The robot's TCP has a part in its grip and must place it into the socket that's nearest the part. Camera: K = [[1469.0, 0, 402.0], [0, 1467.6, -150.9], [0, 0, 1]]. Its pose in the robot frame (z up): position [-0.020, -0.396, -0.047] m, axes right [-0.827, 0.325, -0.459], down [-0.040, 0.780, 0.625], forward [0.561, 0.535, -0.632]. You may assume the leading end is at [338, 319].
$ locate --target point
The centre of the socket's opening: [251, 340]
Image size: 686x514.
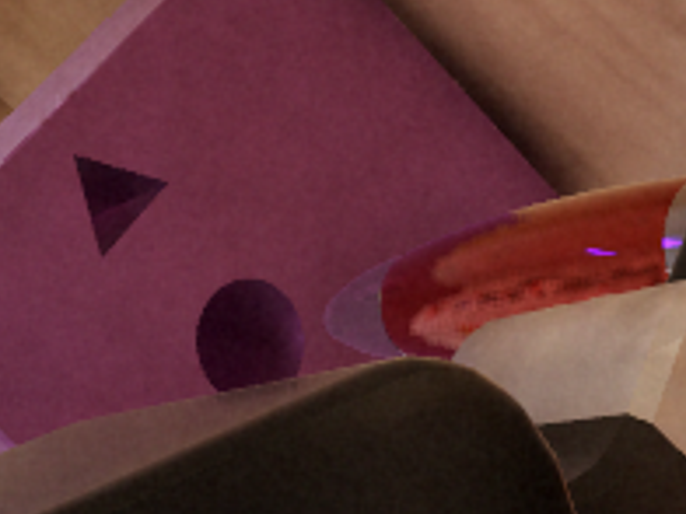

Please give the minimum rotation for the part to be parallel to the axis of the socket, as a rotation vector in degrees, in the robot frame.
[1, -1, 2]
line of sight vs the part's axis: 32 degrees

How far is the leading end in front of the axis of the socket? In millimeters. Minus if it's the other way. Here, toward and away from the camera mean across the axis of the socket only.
2.0

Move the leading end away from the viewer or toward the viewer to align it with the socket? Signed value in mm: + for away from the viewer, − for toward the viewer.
2.0
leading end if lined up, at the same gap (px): [354, 316]
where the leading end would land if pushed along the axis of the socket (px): [235, 343]

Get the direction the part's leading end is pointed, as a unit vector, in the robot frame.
[0.88, 0.48, -0.02]
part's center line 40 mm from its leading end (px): [604, 277]
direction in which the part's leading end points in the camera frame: [-0.56, 0.33, 0.76]
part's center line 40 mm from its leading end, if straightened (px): [596, 258]
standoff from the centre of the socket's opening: 22.4 mm

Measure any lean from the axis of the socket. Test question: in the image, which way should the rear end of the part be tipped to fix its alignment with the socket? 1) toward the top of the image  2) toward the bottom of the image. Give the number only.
1

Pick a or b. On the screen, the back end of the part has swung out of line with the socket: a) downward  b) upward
a
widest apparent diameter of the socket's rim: 127 px
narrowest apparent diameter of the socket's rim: 107 px

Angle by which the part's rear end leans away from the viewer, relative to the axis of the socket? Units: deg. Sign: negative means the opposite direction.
1
